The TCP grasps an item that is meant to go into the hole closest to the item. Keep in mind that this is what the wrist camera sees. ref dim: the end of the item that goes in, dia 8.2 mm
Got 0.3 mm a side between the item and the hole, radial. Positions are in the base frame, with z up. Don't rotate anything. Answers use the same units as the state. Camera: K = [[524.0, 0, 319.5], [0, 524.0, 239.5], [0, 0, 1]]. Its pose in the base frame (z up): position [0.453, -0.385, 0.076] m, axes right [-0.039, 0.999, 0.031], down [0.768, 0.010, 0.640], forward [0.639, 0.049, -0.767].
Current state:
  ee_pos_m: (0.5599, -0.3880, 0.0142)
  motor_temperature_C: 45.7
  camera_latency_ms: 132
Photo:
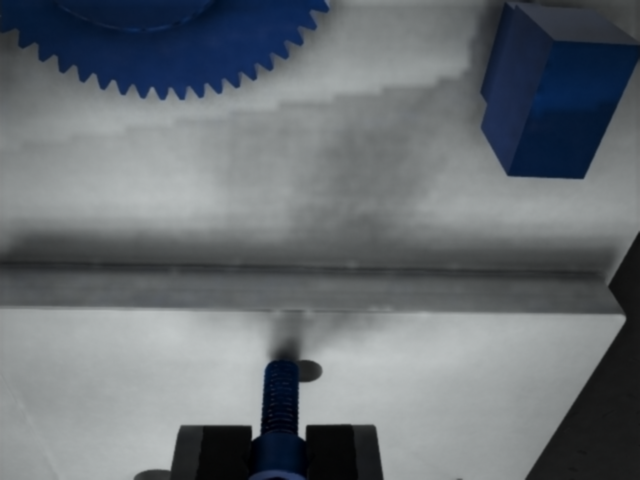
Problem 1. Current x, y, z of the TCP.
(0.5599, -0.3880, 0.0142)
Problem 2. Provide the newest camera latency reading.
132 ms
